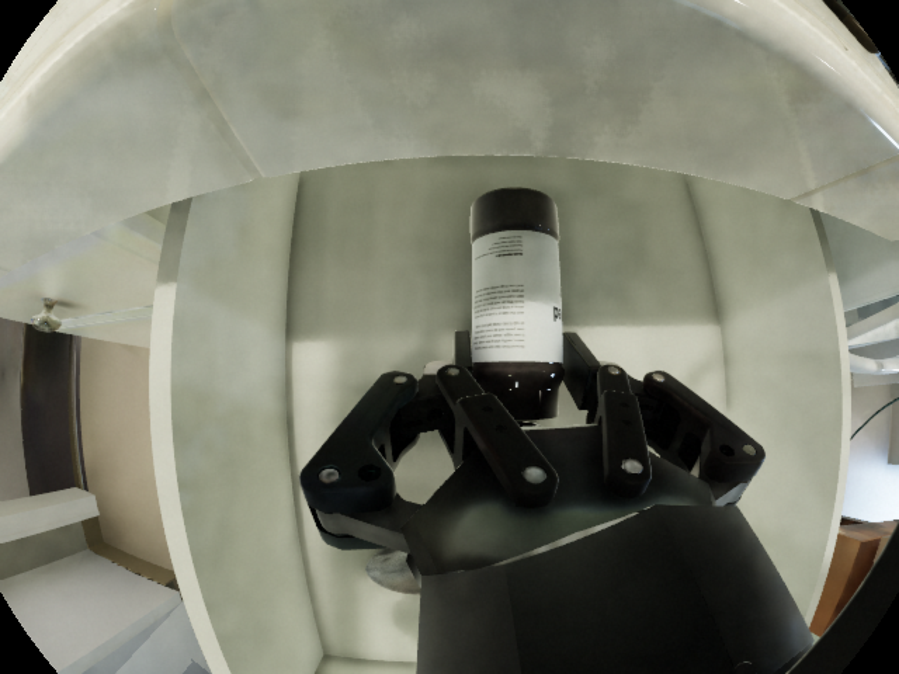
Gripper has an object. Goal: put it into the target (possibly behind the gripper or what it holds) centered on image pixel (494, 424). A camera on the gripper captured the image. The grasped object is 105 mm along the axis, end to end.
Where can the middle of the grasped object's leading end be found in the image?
(516, 415)

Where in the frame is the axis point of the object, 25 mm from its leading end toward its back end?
(517, 362)

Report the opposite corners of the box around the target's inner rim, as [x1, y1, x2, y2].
[452, 420, 536, 429]

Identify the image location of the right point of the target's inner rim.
(536, 424)

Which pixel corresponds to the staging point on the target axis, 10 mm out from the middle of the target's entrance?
(494, 404)

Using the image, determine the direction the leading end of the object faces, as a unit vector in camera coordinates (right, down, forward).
[-0.02, 0.99, -0.12]

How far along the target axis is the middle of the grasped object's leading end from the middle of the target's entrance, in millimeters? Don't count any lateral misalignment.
4.8 mm

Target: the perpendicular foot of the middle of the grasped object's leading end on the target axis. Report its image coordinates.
(494, 414)

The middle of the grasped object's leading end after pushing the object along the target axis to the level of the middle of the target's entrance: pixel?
(516, 425)

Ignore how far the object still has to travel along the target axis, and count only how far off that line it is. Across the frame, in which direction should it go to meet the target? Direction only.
left

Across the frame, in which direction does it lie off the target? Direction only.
right

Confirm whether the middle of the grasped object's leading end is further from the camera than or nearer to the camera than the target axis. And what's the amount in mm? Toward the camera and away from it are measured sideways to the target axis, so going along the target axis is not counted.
Can't tell exactly from this view: somewhere between 18.0 mm nearer and 7.0 mm further. I'd look again from closer, or from another side.

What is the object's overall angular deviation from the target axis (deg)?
1
